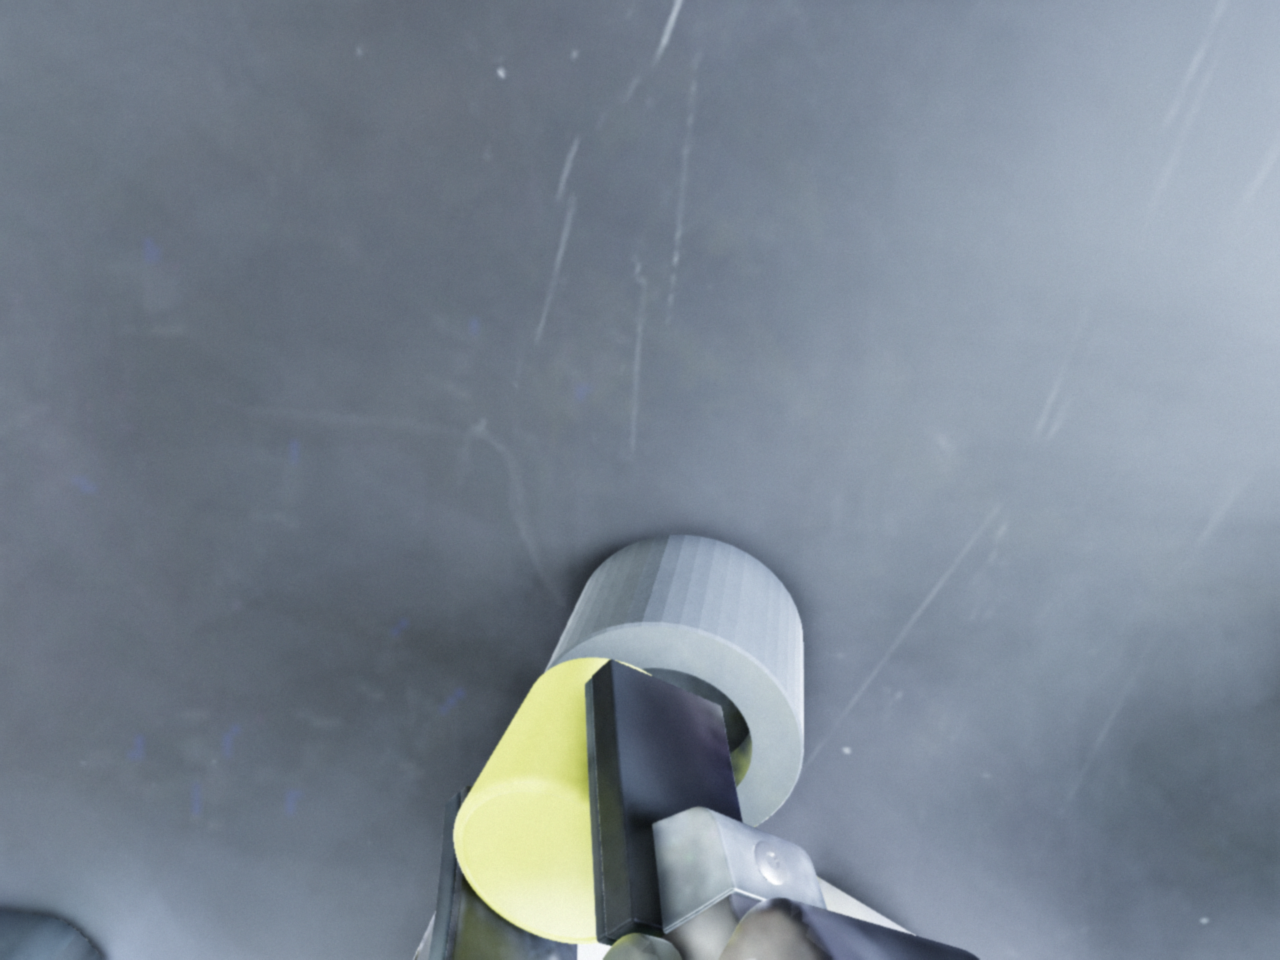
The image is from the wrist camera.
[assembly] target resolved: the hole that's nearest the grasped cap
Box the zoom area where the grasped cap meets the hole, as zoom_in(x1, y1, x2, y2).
zoom_in(400, 460, 880, 940)
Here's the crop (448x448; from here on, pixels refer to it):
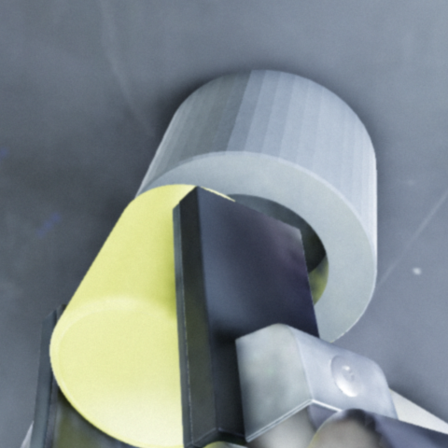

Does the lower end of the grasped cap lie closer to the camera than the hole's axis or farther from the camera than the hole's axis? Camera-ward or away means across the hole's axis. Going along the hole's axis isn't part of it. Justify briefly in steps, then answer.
Leading end at [194, 254], hole at [246, 262]
Gap along the axis ≈ 7.5 mm
Pushed straight in, it lands at [203, 228]
Its miss has a component of 20.9 px closer to the camera
Scale that way ≈ 4.13 px/mm
Offset = 20.9 / 4.13 = 5.1 mm
=> closer

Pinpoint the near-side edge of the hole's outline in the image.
[264, 198]

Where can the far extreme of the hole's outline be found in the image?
[229, 322]

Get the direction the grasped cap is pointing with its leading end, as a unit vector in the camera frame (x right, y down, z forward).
[0.25, -0.37, 0.89]

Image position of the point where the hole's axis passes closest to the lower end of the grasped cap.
[240, 290]

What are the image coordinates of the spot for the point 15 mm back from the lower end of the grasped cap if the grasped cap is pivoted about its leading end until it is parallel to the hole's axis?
[175, 315]
